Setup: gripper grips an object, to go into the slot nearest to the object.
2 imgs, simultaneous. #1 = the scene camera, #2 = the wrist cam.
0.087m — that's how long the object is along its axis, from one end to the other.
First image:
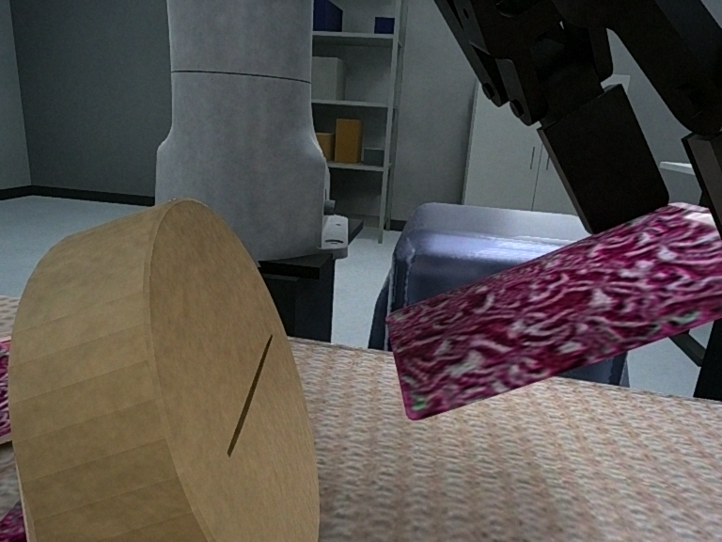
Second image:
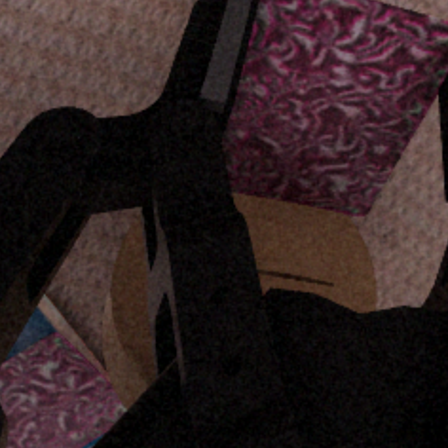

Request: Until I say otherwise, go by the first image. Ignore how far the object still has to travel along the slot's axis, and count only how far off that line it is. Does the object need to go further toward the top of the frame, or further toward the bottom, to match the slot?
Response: Further toward the top
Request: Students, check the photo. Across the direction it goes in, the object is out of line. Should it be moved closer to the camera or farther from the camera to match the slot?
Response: Closer
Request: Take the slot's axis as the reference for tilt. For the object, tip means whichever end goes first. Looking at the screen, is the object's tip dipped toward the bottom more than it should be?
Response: Yes
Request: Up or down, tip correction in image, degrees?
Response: Up 3°
